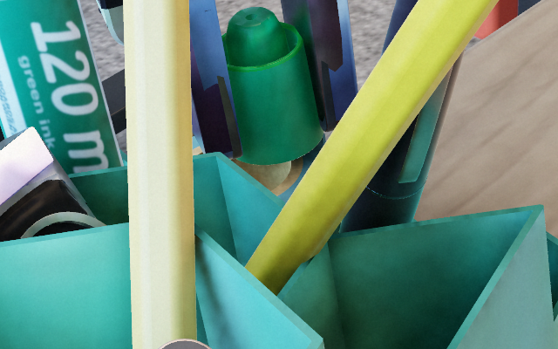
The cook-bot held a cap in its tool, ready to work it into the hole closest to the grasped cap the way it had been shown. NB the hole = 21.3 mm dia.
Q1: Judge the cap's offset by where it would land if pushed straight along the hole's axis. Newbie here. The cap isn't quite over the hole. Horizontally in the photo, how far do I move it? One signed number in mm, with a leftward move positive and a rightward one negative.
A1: +9 mm

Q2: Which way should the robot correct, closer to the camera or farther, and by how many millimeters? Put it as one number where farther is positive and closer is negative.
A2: -4 mm
